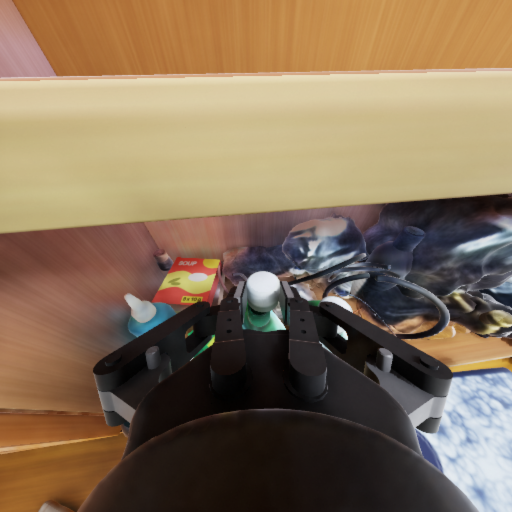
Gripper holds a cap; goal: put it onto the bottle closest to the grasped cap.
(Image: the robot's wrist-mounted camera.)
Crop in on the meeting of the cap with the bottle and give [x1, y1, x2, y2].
[190, 260, 290, 360]
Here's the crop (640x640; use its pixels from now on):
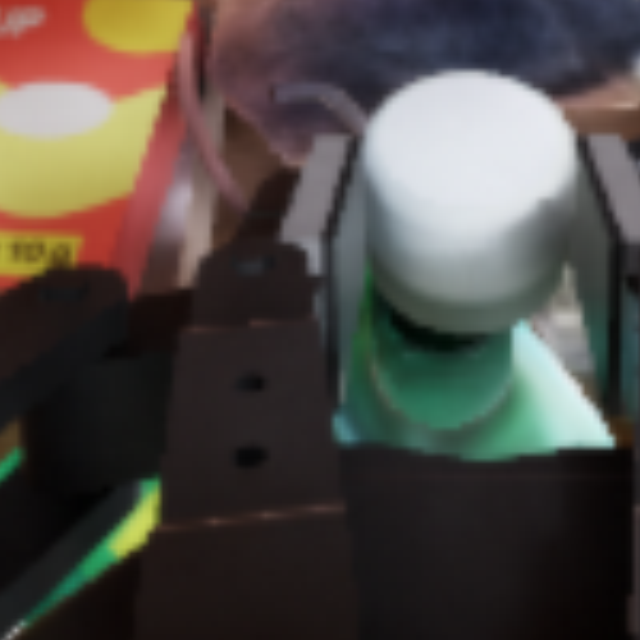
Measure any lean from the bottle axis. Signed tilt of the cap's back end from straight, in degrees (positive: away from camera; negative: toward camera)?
+8°
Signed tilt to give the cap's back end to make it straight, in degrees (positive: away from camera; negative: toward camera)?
-8°
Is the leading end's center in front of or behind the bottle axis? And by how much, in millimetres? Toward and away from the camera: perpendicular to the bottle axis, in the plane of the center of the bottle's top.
Behind, 7.1 mm
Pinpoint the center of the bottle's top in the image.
[442, 295]
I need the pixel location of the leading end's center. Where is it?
[467, 246]
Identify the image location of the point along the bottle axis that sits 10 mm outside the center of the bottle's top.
[442, 261]
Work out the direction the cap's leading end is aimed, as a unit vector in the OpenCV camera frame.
[0.02, 0.79, 0.61]
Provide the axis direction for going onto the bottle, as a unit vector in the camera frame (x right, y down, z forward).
[0.02, 0.70, 0.71]
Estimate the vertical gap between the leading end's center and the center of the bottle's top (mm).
2.2 mm
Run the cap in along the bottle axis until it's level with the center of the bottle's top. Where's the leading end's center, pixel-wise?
[467, 253]
